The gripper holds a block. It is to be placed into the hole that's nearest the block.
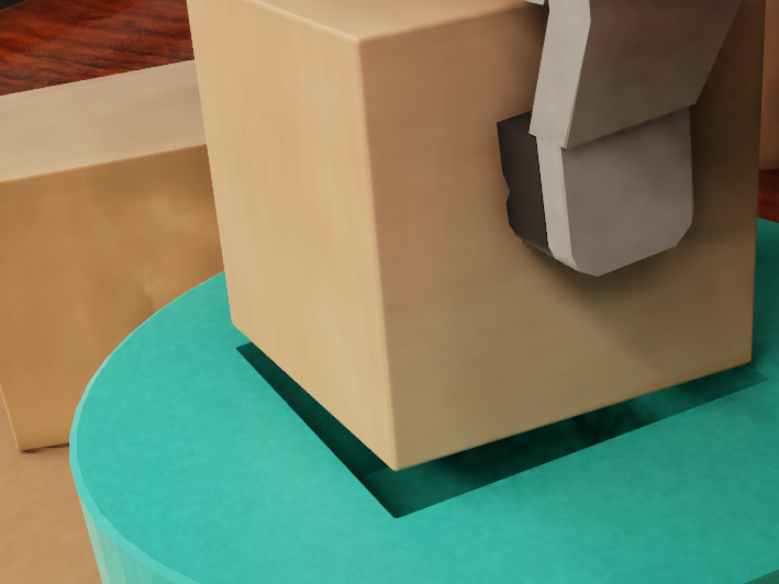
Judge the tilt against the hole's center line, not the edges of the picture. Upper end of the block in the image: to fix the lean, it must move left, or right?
left

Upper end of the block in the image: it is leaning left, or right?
right

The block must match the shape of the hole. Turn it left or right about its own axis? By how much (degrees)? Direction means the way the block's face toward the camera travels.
1 degree left

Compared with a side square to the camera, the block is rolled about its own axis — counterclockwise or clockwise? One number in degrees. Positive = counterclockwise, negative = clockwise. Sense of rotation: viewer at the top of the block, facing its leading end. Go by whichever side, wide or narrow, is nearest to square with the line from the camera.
29

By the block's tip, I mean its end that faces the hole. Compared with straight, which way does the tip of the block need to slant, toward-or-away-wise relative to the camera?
Away from the camera

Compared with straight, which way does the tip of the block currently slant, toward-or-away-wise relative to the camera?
Toward the camera

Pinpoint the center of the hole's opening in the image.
(479,362)

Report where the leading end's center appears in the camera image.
(471,342)

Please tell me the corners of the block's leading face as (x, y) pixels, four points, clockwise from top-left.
(230,325), (529,245), (753,363), (394,474)

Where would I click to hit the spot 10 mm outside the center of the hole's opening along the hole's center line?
(473,306)

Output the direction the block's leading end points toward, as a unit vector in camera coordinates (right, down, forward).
[0.12, 0.88, 0.45]

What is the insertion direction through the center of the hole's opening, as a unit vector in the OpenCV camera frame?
[0.18, 0.85, 0.50]

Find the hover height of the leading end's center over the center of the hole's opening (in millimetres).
4

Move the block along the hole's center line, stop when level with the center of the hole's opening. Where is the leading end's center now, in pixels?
(473,363)

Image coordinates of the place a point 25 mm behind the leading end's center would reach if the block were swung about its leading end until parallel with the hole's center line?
(456,195)
